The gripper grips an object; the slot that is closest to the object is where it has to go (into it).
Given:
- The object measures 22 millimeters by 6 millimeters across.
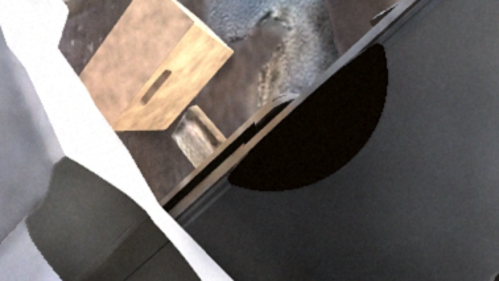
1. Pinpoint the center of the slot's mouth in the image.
(154, 88)
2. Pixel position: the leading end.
(183, 121)
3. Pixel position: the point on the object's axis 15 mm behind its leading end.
(203, 145)
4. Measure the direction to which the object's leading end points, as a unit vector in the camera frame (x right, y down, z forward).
[-0.62, -0.71, 0.32]
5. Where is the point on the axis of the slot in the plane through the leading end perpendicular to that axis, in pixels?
(181, 120)
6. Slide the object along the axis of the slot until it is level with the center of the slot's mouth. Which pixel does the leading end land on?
(156, 90)
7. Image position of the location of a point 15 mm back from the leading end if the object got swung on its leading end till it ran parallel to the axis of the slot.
(204, 145)
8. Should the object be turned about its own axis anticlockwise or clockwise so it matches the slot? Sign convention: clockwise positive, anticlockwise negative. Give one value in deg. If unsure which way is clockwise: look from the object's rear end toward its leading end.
23
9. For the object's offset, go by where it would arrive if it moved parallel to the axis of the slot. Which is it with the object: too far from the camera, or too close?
Too far from the camera, 3 mm.
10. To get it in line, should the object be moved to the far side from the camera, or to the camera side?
To the camera side, 3 mm.
